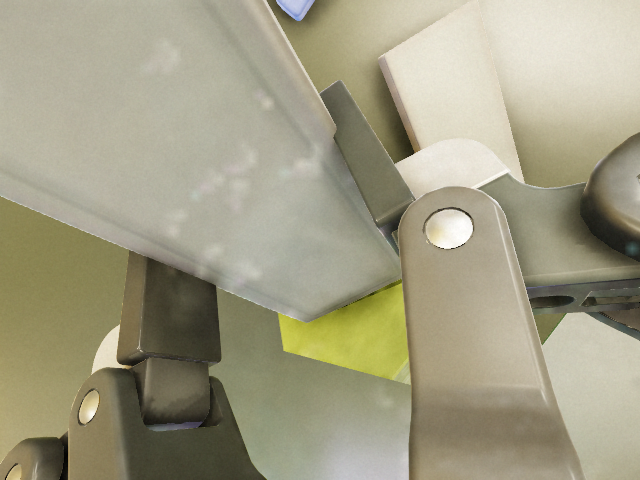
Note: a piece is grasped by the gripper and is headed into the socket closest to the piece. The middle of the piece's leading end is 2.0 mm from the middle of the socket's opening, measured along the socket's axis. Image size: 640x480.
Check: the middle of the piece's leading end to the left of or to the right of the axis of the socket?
Left
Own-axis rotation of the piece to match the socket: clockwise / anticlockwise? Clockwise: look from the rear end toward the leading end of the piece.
Clockwise
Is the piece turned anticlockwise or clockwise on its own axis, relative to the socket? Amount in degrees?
Anticlockwise, 3 deg
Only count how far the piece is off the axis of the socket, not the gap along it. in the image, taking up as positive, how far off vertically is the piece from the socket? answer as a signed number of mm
-2.7 mm
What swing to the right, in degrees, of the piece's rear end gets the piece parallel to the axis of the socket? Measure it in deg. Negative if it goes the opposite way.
1
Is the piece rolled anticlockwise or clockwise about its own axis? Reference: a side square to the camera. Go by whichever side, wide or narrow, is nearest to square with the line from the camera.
Clockwise
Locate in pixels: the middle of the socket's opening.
[353, 265]
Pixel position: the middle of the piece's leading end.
[348, 269]
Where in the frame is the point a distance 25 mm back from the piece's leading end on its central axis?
[321, 245]
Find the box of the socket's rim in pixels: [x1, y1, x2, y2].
[294, 210, 428, 321]
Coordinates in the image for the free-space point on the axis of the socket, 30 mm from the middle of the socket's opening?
[324, 233]
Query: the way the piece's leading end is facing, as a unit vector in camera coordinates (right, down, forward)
[0.45, 0.43, 0.78]
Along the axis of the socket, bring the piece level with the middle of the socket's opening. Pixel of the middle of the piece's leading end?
[349, 271]
